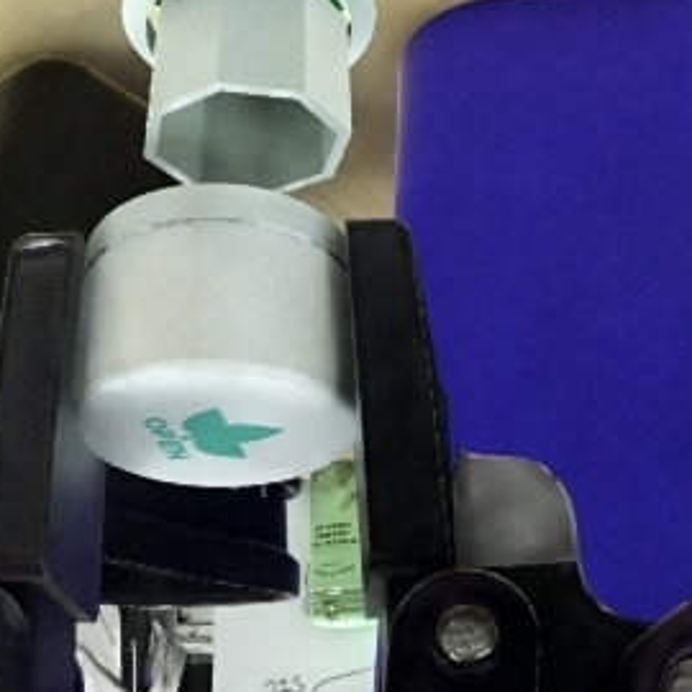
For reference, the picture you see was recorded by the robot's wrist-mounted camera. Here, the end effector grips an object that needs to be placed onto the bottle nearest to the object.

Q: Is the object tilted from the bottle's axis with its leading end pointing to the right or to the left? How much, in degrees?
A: 1° left
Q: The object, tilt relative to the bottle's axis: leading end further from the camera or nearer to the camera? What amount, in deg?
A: 8° further
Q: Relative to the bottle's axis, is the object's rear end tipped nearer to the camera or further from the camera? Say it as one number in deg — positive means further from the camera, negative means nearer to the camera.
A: -8
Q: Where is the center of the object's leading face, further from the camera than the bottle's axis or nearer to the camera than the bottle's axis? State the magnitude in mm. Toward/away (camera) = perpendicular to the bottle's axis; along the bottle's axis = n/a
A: 3 mm further
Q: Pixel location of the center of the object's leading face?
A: (219, 265)
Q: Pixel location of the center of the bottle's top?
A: (244, 145)
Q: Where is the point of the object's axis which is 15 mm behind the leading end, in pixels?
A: (216, 385)
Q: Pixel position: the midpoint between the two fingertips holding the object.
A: (218, 270)
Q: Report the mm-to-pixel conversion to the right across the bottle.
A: 8.6
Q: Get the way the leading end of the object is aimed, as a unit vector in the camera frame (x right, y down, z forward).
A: [-0.01, -0.73, 0.68]
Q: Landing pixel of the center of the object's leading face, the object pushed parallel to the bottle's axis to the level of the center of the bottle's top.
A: (224, 160)
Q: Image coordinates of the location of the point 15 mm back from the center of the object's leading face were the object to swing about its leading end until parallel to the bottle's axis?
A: (214, 393)
